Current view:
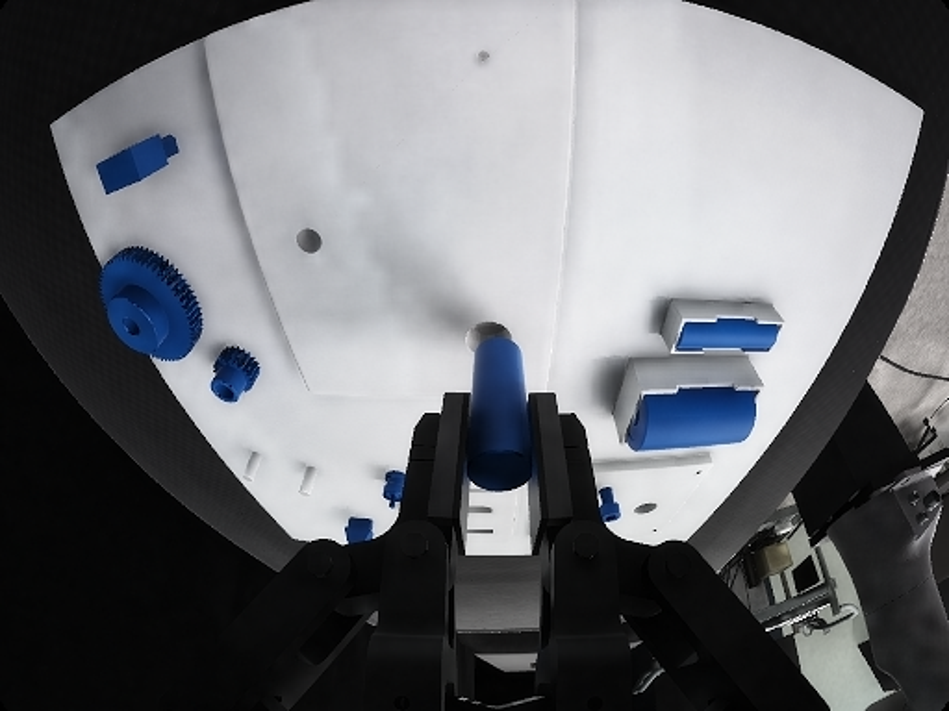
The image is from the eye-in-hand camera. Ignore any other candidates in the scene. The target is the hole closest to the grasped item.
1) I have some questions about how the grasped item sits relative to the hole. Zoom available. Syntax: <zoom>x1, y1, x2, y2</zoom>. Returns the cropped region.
<zoom>310, 220, 660, 570</zoom>
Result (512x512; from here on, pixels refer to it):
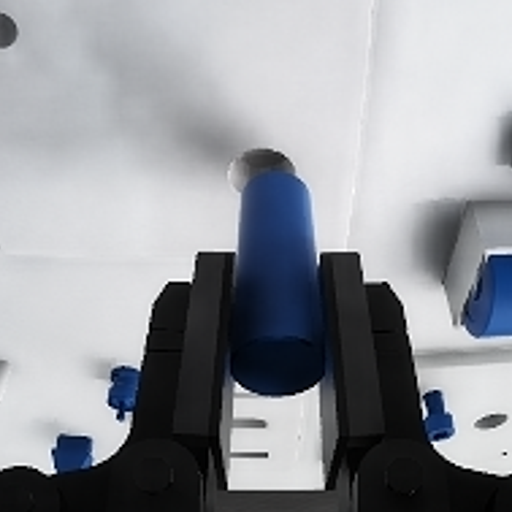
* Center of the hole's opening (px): (262, 175)
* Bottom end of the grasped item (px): (275, 200)
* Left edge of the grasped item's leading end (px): (240, 200)
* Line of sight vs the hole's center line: 40 deg
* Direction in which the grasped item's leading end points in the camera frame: [0.04, -0.56, 0.83]
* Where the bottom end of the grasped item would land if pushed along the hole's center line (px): (274, 160)
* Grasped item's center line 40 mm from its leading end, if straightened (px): (277, 348)
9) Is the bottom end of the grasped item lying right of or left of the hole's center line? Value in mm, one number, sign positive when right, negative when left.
+3
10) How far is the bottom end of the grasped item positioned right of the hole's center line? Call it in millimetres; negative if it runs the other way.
+3
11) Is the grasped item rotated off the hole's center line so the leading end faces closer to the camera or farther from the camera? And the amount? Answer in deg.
Farther, 8 deg
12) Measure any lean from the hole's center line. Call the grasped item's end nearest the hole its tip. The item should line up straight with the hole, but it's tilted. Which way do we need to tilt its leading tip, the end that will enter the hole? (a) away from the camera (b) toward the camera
b
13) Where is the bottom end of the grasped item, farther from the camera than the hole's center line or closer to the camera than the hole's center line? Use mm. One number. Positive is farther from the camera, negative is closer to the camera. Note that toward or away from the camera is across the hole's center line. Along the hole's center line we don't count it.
-5
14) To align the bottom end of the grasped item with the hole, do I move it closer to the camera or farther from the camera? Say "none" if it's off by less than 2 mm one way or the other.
Farther
